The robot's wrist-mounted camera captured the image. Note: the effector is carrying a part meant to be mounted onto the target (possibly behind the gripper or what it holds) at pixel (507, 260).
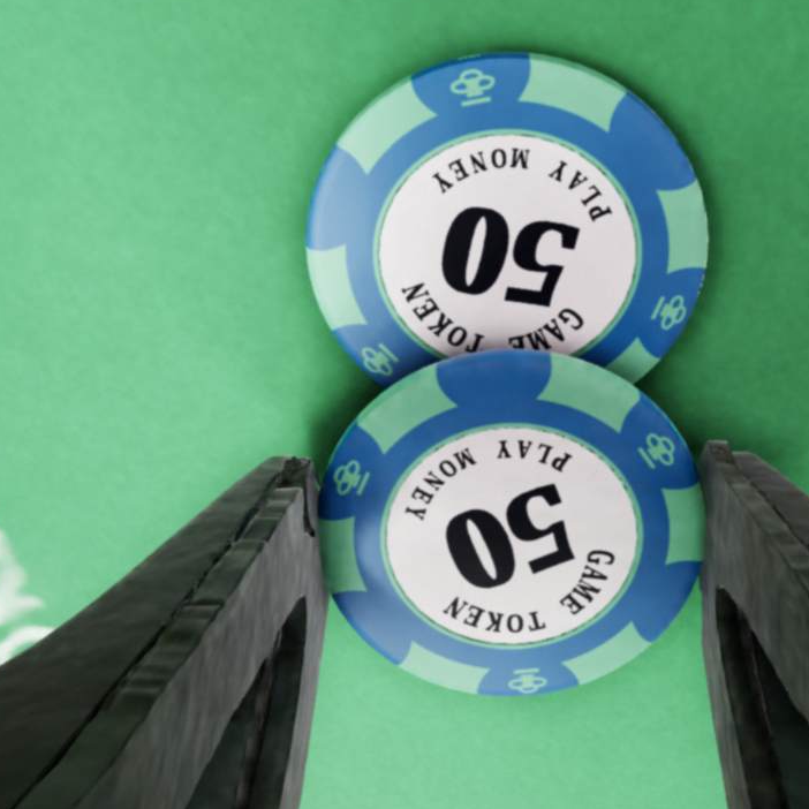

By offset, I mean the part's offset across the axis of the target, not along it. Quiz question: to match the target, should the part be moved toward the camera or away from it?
Toward it
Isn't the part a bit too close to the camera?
No
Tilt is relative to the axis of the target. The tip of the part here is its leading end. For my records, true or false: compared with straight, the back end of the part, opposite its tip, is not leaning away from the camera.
True
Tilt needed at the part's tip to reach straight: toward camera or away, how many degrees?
Toward, 6°
